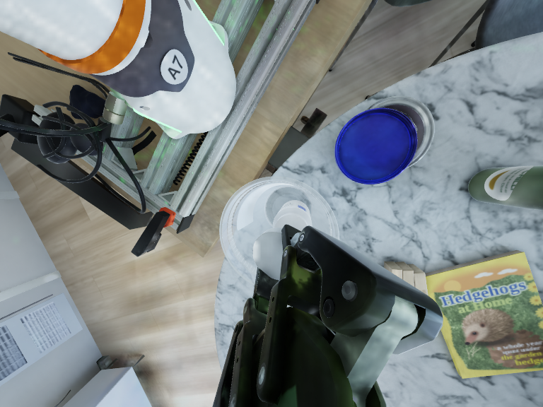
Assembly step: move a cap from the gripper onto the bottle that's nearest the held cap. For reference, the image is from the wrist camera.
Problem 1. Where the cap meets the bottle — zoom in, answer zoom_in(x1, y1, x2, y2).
zoom_in(250, 190, 350, 290)
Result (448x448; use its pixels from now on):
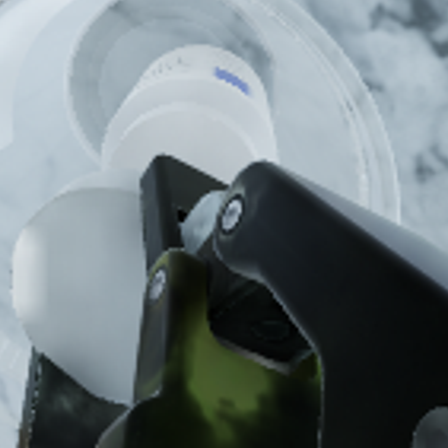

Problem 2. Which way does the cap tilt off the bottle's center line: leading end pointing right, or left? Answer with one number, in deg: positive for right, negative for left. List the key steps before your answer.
Leading end at (132, 271)
10 mm back along its center line: (117, 292)
If it were straight, that would be at (125, 292)
The difference has a component of 8.0 px left
At about 4.9 px/mm, that's 8.0 / 4.9 = 1.6 mm
Its tail end leans asin(1.6 / 10) = 9° that way, so its leading end points right
Answer: 9

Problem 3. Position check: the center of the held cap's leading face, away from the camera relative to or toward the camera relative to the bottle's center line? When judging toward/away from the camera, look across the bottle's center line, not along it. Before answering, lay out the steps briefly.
Leading end at (132, 271), bottle at (182, 187)
Gap along the axis ≈ 36.9 mm
Pushed straight on, it lands at (151, 211)
Its miss has a component of 31.4 px away from the camera
Scale that way ≈ 3.56 px/mm
Offset = 31.4 / 3.56 = 8.8 mm
Answer: Away
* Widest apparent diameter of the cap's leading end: 221 px
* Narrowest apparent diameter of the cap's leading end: 186 px
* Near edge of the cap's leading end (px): (157, 174)
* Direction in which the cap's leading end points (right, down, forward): [0.36, -0.17, 0.92]
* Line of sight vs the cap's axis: 32°
